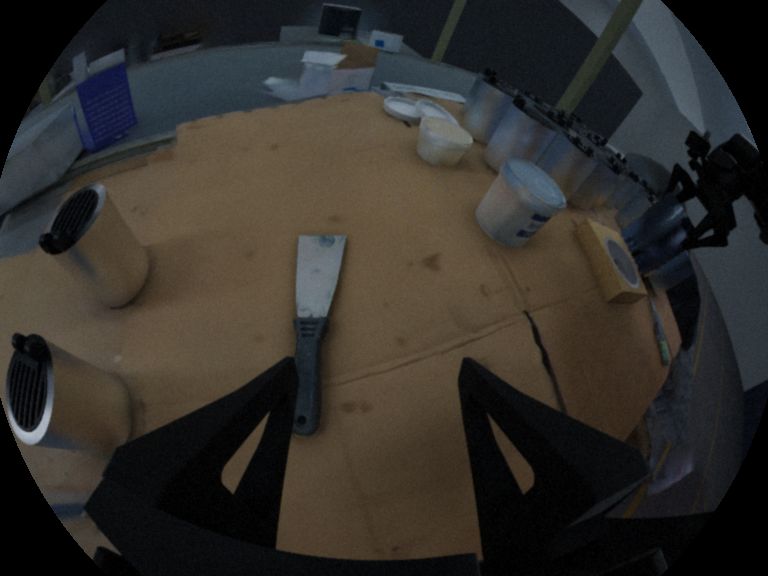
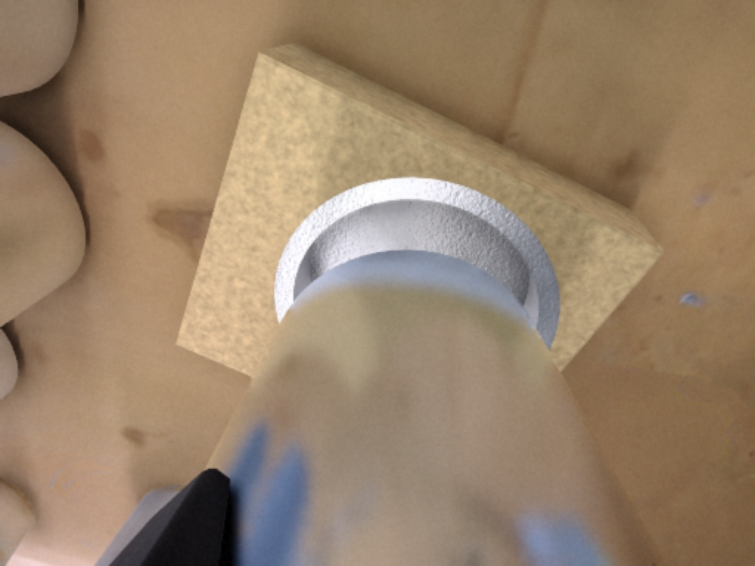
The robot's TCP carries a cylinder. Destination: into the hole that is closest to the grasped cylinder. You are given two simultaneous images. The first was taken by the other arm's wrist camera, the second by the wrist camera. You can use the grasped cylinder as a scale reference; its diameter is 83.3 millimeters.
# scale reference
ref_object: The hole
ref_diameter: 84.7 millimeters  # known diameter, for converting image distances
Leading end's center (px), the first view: [633, 253]
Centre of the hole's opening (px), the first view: [622, 261]
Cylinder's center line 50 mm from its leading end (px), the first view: [657, 236]
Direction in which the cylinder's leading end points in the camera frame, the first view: [-0.41, 0.45, 0.79]
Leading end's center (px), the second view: [405, 378]
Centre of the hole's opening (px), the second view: [411, 315]
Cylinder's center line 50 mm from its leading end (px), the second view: [406, 504]
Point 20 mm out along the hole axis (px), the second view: [407, 350]
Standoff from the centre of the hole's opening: 26.3 mm
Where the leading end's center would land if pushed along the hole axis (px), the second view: [411, 329]
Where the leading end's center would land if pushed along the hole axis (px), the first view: [622, 262]
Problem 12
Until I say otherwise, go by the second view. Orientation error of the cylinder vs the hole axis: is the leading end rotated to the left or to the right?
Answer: Left
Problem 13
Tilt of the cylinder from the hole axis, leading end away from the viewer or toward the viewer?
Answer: Away
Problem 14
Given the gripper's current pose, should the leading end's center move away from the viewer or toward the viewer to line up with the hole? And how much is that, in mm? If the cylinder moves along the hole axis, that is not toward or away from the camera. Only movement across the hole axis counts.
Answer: Toward, 6.0 mm
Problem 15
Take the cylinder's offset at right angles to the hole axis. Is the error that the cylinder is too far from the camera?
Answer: Yes
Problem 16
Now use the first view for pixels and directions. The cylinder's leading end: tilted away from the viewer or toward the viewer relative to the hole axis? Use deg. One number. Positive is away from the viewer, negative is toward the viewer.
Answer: -8
